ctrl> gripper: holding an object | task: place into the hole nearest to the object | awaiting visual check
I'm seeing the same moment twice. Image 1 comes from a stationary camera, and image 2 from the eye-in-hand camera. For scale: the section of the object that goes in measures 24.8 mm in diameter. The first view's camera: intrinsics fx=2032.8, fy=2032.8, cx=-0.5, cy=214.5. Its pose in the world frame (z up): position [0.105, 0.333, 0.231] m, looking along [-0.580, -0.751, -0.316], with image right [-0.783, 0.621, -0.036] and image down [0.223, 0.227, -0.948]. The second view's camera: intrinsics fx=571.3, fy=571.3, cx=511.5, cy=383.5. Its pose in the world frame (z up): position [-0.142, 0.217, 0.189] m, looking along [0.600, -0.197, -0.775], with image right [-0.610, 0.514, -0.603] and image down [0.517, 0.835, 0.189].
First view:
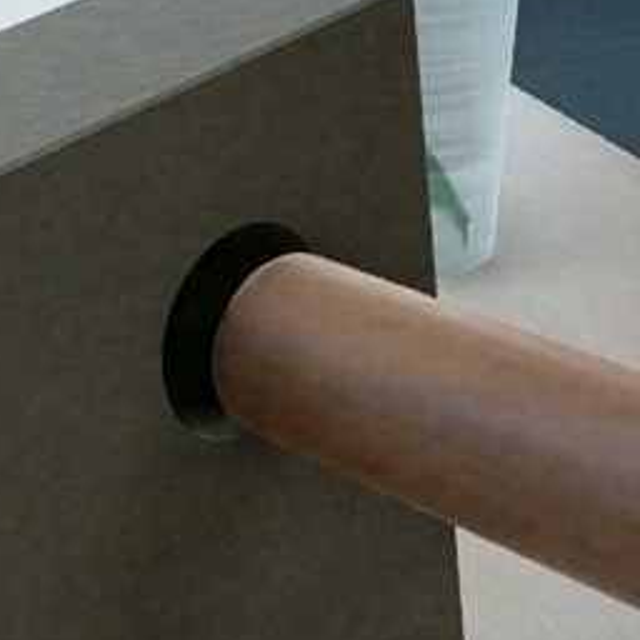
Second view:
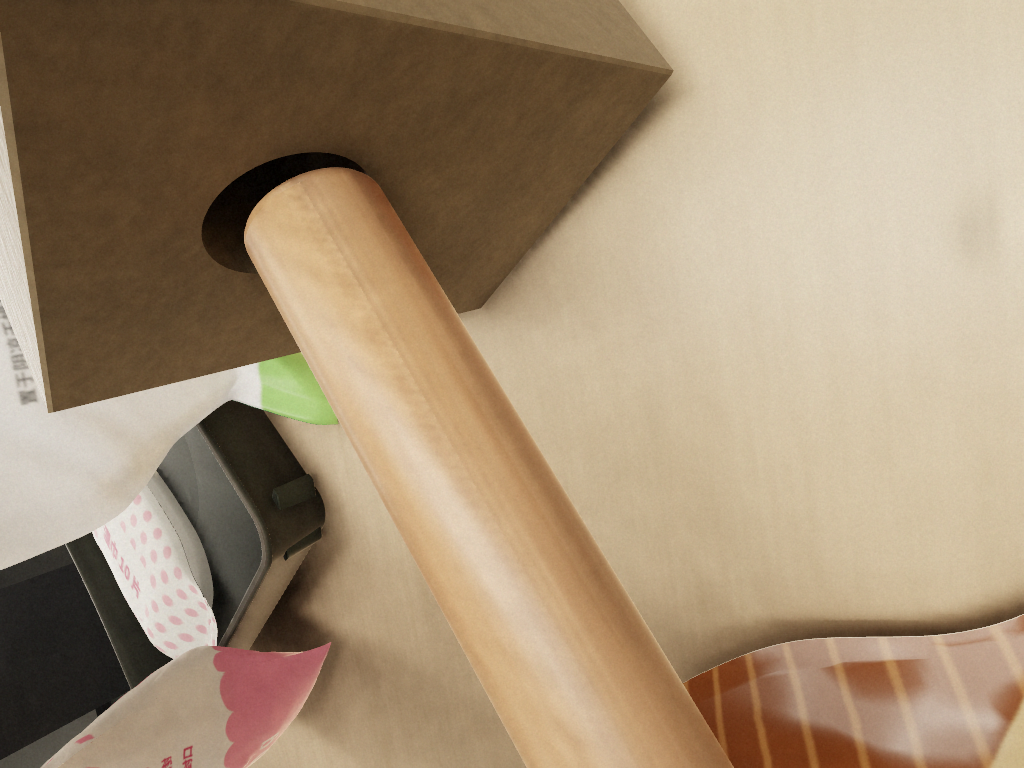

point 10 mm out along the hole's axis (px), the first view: (300, 353)
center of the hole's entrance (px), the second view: (293, 218)
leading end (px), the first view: (272, 338)
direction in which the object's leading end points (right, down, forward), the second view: [-0.51, -0.84, 0.18]
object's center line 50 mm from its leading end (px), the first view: (582, 465)
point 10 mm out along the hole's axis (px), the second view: (318, 264)

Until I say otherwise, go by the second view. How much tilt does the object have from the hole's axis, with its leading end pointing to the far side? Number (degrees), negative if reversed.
-1.2
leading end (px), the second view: (312, 214)
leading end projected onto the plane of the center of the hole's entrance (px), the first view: (262, 335)

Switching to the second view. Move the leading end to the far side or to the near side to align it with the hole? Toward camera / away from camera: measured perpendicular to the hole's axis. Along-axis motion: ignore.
far side

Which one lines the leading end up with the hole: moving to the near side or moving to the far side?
far side
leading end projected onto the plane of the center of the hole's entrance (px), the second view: (307, 205)
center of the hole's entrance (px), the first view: (245, 332)

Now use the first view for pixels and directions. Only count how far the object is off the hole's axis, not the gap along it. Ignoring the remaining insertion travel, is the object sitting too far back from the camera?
Yes.

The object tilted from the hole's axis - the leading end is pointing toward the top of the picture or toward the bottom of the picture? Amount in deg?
up, 1.2 deg
